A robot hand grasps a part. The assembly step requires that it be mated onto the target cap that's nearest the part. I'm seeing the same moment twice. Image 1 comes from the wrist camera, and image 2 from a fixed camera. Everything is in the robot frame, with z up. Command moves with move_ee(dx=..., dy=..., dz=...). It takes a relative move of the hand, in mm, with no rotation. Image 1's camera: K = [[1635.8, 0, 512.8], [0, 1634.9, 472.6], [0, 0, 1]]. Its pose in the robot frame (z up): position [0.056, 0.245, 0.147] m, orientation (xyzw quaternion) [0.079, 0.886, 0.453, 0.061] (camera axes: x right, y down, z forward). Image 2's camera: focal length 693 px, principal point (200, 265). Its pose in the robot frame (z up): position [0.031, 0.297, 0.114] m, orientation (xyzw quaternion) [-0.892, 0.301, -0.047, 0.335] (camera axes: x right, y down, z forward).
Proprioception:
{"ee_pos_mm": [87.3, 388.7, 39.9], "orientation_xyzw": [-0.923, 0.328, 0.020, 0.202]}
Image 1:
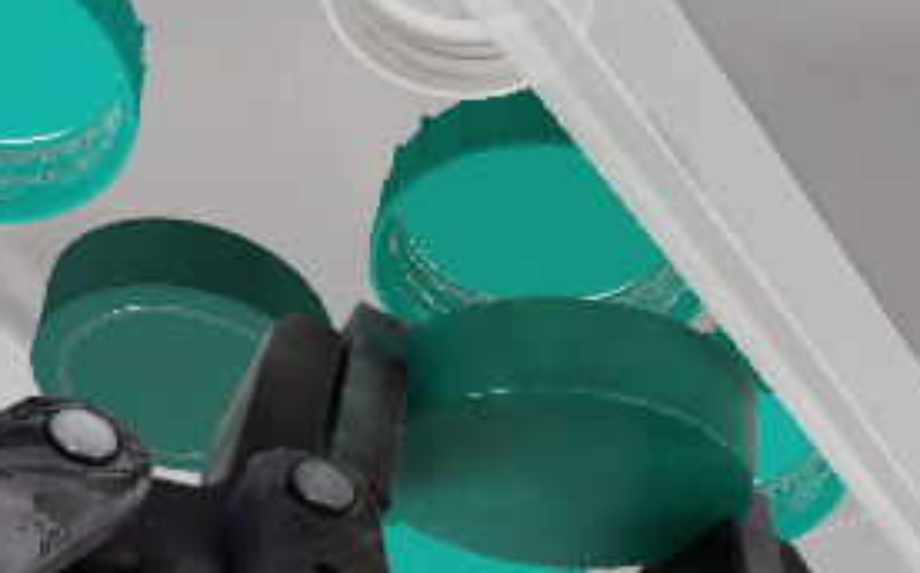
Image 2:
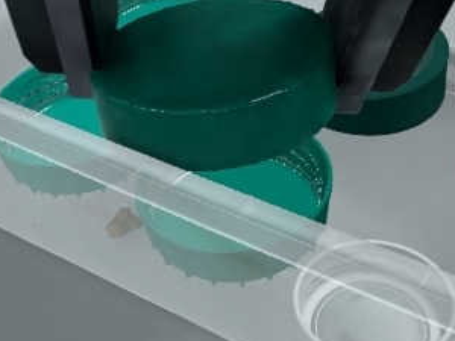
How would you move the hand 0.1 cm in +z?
move_ee(dx=0.0, dy=0.0, dz=1.0)
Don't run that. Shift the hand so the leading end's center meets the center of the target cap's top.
move_ee(dx=3.9, dy=4.3, dz=-23.4)
